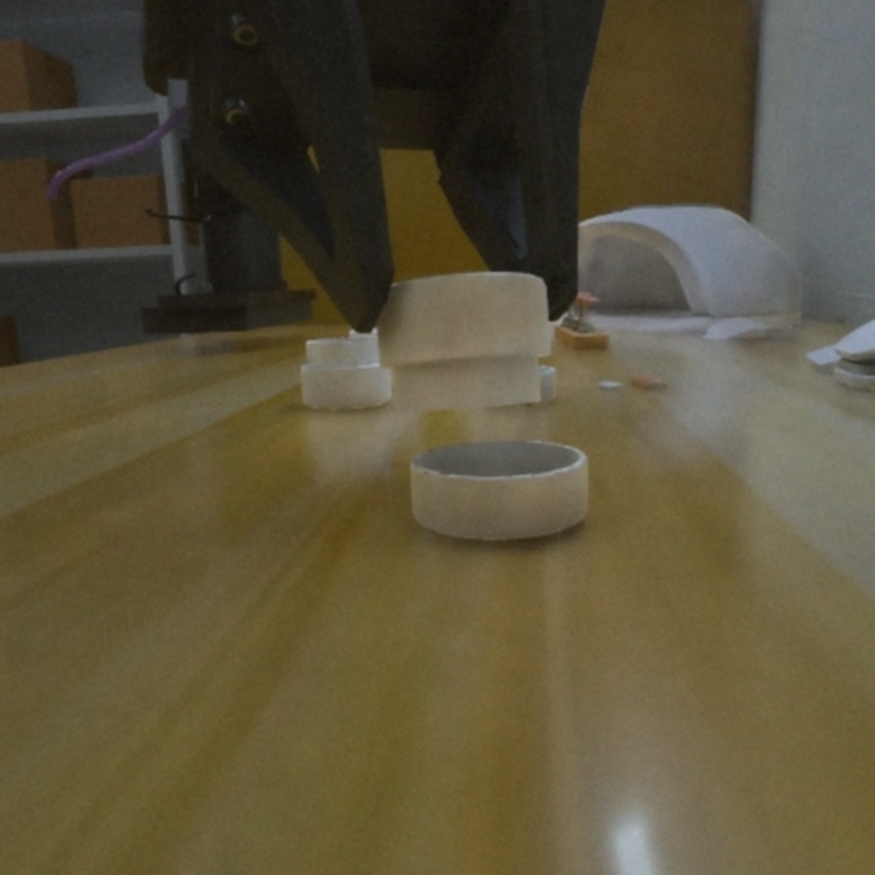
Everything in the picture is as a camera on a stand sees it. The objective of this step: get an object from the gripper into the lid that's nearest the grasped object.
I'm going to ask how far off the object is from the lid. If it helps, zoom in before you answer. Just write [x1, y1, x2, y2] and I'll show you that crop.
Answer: [310, 210, 700, 600]
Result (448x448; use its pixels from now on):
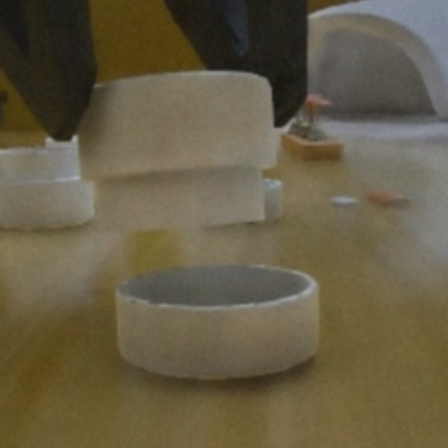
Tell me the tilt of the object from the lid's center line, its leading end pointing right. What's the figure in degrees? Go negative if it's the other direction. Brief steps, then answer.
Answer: Leading end at (181, 225)
20 mm back along its center line: (173, 110)
If it were straight, that would be at (177, 109)
The difference has a component of 4.8 px left
At about 5.82 px/mm, that's 4.8 / 5.82 = 0.8 mm
Its back end leans asin(0.8 / 20) = 2° that way, so its leading end points right
Answer: 2
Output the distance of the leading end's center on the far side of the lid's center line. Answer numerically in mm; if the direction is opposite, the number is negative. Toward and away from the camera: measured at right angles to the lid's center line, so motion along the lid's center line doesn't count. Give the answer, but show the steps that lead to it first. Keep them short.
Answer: Leading end at (181, 225), lid at (216, 284)
Gap along the axis ≈ 8.7 mm
Pushed straight in, it lands at (183, 274)
Its miss has a component of 10.3 px away from the camera
Scale that way ≈ 1.23 px/mm
Offset = 10.3 / 1.23 = 8.4 mm
Answer: 8.4
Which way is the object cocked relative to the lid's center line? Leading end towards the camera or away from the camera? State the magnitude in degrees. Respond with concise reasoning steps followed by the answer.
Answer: If it were straight, the object would be seen about 81° from end-on
It's seen about 89° from end-on
Its back end leans 89 - 81 = 8° away from the camera, so its leading end points towards the camera
Answer: 8° towards
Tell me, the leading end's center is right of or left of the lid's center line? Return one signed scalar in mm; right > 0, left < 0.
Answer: -5.5
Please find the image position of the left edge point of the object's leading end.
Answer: (99, 232)
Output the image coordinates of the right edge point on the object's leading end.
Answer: (264, 219)
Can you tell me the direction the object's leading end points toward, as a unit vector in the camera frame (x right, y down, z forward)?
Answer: [0.07, 1.00, 0.06]
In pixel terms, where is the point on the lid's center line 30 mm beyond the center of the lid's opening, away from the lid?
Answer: (211, 101)
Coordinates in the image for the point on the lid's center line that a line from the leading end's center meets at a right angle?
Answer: (214, 232)
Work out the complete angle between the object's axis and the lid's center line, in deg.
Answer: 8
